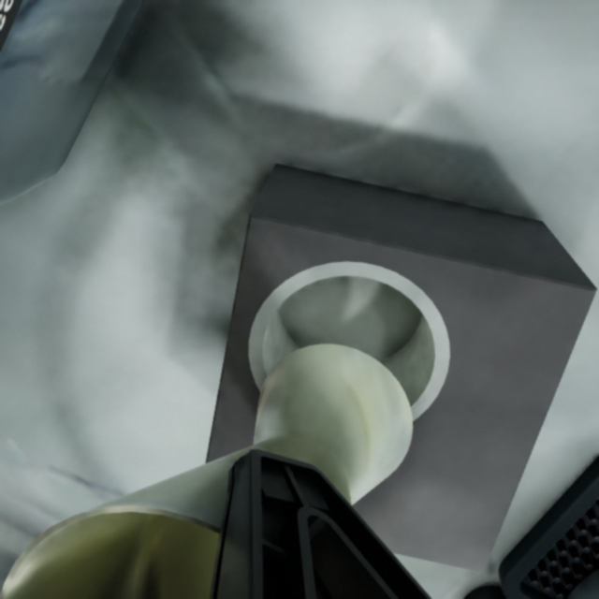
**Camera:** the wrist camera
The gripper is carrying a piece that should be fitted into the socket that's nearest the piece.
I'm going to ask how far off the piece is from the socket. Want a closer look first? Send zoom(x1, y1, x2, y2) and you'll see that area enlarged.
zoom(200, 220, 570, 590)
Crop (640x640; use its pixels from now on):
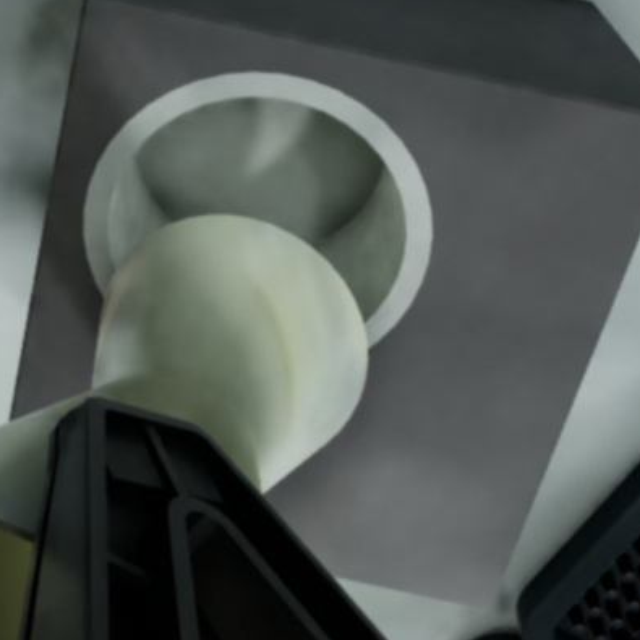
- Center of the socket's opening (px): (255, 235)
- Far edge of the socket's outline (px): (247, 362)
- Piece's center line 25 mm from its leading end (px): (189, 417)
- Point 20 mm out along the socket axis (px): (253, 299)
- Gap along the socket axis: 7.4 mm
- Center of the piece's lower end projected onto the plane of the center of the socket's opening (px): (232, 320)
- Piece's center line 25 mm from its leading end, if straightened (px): (223, 440)

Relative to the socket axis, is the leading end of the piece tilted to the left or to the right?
Right

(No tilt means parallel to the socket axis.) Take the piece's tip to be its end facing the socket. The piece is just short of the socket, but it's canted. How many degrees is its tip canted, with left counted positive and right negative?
-11.7°

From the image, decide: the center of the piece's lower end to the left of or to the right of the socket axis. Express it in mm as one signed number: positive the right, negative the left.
-3.0

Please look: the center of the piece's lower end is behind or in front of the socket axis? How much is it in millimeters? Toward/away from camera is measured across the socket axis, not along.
Behind, 16.0 mm

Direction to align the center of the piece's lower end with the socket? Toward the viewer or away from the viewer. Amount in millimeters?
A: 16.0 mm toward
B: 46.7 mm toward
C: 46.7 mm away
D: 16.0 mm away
A

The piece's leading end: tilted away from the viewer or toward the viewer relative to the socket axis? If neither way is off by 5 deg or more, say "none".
Away
